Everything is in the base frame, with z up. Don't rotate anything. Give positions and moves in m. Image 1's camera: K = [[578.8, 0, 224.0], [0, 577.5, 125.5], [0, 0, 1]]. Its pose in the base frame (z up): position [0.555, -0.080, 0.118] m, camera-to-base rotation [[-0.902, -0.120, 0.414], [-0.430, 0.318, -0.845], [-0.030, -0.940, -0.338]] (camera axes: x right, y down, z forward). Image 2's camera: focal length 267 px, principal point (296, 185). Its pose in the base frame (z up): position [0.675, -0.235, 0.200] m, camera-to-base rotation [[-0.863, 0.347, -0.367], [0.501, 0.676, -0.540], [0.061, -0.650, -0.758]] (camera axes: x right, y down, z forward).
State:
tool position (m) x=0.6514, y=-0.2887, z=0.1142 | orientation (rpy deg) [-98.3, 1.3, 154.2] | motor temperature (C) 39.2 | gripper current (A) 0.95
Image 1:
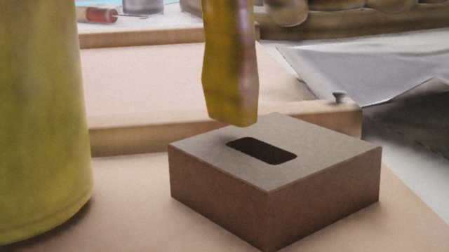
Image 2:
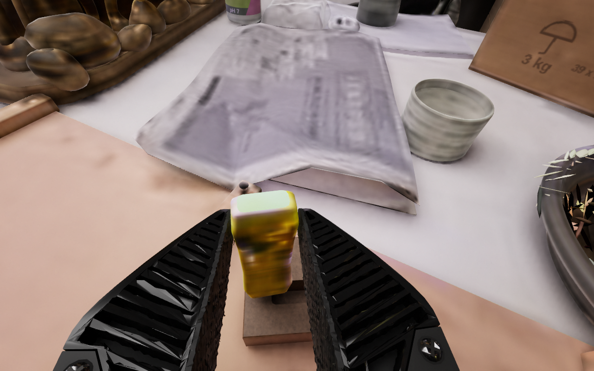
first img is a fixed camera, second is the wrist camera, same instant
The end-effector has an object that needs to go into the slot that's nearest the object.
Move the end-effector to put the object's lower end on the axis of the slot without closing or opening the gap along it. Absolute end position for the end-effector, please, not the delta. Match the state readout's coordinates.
x=0.6358, y=-0.2813, z=0.1142
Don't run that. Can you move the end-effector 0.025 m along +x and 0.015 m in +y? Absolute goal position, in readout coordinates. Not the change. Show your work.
Now at x=0.6514, y=-0.2887, z=0.1142
Move by x=0.0250, y=0.0150, z=0.0000
x: 0.6514 + 0.0250 = 0.6764
y: -0.2887 + 0.0150 = -0.2737
z: 0.1142 + 0.0000 = 0.1142
So: x=0.6764, y=-0.2737, z=0.1142
